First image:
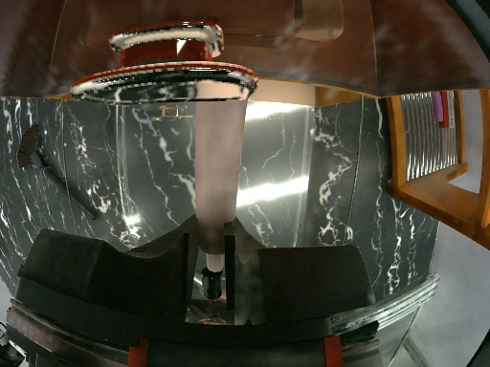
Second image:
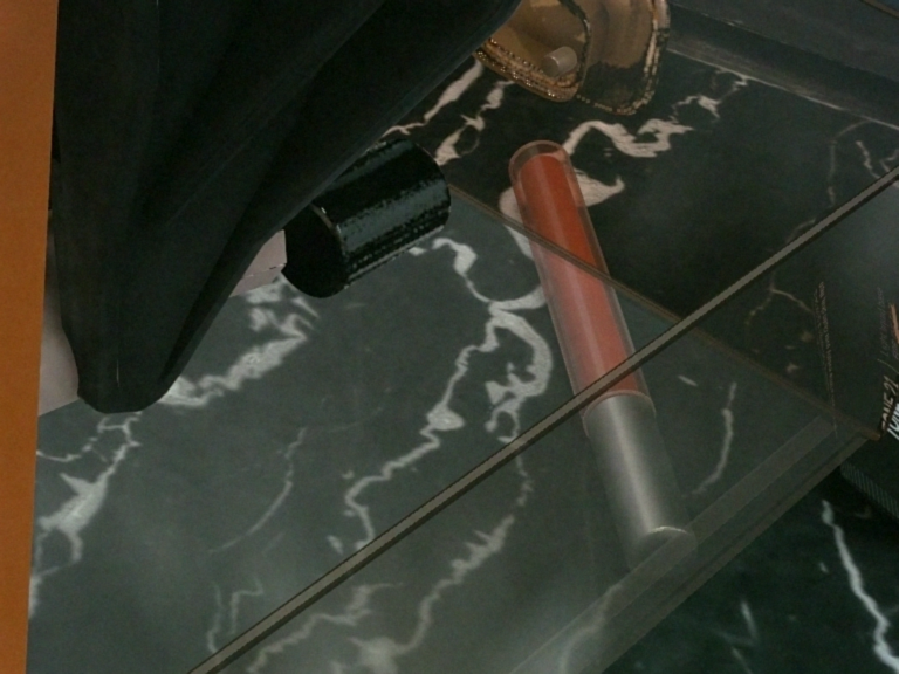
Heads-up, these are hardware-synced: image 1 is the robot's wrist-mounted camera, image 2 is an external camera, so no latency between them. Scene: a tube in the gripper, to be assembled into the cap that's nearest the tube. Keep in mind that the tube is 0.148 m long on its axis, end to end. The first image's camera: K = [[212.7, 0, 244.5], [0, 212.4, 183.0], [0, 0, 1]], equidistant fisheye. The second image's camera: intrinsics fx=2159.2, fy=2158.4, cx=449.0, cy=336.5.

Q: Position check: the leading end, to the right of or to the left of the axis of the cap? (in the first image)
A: right
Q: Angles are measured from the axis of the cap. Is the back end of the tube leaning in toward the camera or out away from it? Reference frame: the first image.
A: toward
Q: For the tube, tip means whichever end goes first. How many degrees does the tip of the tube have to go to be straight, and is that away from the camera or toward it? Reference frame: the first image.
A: 10°, toward the camera
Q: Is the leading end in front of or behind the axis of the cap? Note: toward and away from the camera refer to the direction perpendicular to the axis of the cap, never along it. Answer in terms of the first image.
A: in front
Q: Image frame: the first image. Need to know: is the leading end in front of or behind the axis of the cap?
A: in front
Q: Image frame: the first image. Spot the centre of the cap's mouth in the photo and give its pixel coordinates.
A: (211, 271)
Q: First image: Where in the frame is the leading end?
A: (215, 266)
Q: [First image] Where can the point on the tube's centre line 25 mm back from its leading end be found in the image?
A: (215, 242)
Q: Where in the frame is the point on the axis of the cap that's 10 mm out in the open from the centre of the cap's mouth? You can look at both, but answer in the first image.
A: (211, 261)
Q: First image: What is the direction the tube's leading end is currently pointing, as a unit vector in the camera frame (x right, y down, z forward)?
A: [-0.08, 0.91, 0.40]
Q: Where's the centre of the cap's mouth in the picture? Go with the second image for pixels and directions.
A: (304, 246)
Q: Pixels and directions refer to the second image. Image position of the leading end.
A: (255, 241)
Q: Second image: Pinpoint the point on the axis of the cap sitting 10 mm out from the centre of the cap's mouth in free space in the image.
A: (257, 271)
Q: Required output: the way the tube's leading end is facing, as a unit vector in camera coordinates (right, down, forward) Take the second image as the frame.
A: [0.62, -0.25, 0.74]
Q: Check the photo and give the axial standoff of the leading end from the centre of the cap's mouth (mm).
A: 8.0 mm
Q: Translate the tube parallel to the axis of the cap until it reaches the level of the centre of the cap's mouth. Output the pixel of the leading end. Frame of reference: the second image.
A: (292, 221)
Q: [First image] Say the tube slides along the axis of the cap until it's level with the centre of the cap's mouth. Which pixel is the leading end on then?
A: (215, 274)
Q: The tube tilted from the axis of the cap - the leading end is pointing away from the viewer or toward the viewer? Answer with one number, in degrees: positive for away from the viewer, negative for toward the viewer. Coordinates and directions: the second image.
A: 7
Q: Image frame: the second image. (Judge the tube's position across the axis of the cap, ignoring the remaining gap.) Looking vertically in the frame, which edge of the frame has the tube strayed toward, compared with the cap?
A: The top edge
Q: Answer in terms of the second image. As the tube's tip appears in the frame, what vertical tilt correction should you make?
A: Tip tilted up
